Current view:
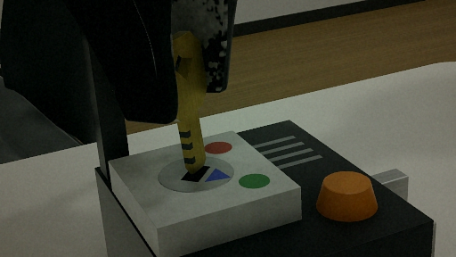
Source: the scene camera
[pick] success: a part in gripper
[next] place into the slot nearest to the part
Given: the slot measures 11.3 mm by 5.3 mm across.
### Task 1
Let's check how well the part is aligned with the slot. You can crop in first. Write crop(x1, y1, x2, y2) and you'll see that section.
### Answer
crop(150, 70, 260, 180)
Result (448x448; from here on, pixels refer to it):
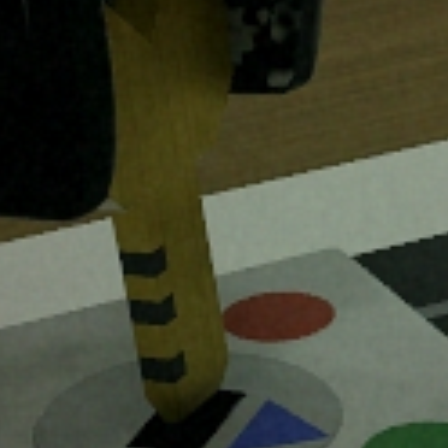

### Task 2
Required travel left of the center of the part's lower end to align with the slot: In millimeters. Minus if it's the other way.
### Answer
1

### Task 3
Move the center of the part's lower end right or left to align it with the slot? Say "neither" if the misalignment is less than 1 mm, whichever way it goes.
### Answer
neither

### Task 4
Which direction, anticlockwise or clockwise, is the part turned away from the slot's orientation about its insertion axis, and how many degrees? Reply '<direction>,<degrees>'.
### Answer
clockwise,8

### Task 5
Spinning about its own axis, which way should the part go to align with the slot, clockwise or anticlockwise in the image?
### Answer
It should go anticlockwise.

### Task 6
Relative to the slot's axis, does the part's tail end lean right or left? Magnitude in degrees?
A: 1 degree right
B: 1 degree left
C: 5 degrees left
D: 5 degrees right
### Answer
C

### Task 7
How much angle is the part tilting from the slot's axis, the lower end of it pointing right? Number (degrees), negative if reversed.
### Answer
5

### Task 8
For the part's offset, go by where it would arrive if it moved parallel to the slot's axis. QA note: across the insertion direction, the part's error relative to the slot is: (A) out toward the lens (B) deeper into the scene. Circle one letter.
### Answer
B

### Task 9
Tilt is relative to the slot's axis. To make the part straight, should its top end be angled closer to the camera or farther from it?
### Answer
It should be angled closer to the camera.
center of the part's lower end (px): (192,405)
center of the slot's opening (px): (187,419)
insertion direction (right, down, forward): [0.06, 0.91, 0.41]
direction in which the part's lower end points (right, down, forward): [0.15, 0.91, 0.38]

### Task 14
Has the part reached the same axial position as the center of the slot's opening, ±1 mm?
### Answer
yes
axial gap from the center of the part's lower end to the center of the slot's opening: 0 mm
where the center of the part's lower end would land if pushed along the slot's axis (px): (192,408)
